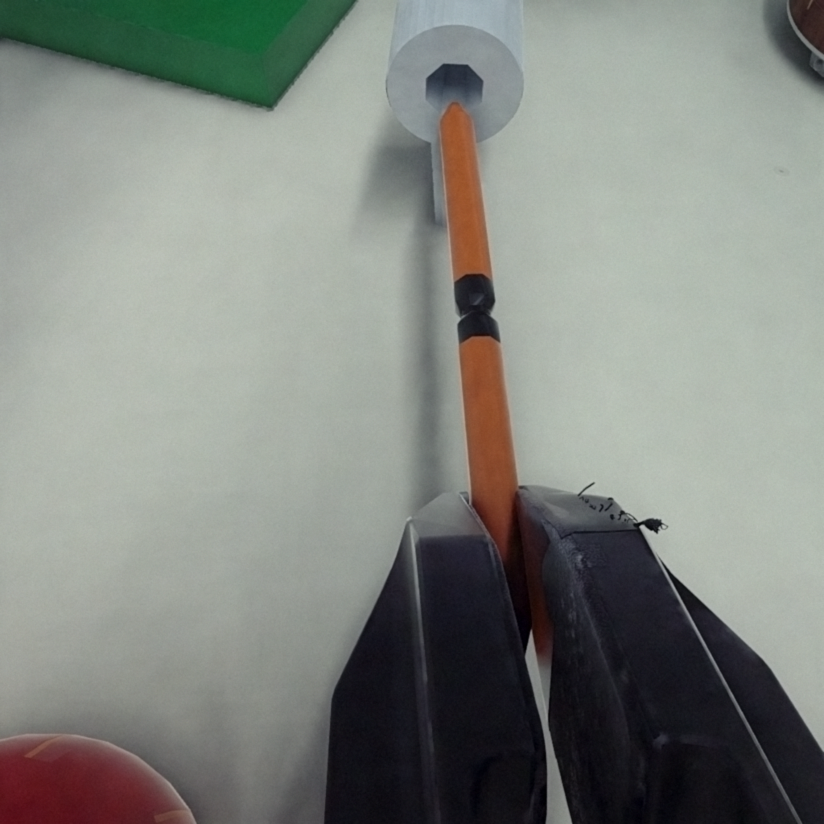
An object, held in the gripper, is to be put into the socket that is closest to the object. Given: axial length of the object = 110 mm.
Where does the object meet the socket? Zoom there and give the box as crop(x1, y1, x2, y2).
crop(340, 0, 540, 200)
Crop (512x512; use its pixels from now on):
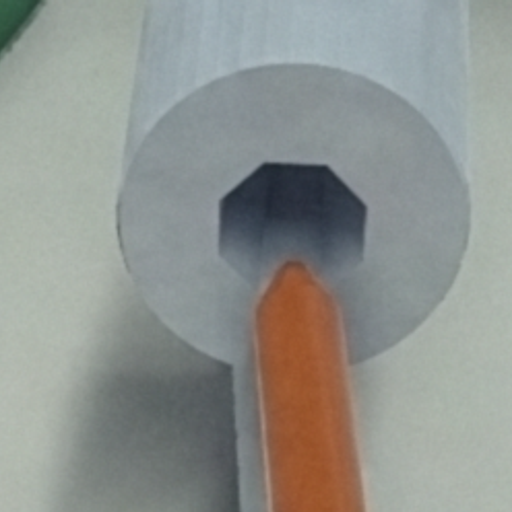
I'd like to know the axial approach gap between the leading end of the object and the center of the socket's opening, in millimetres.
0.4
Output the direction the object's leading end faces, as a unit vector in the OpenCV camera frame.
[-0.03, -0.84, 0.54]
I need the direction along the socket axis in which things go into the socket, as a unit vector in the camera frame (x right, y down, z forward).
[0.07, -0.85, 0.52]
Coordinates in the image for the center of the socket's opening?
[291, 231]
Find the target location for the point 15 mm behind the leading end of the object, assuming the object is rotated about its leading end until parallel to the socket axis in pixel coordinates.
[283, 402]
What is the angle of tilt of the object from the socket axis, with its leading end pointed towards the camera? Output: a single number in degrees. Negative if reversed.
-1
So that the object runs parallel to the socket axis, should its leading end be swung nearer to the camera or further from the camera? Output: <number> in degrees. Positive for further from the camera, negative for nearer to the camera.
-1
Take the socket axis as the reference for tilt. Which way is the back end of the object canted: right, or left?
It's canted right.
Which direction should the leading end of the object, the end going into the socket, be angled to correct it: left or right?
right
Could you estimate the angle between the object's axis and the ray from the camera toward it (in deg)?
35
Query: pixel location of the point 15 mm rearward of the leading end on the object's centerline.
[305, 398]
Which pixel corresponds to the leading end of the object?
[292, 274]
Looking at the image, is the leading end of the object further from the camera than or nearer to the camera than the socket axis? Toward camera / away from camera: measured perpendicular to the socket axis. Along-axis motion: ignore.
Further
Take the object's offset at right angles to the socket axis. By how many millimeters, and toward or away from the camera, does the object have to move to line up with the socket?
3.6 mm toward the camera.
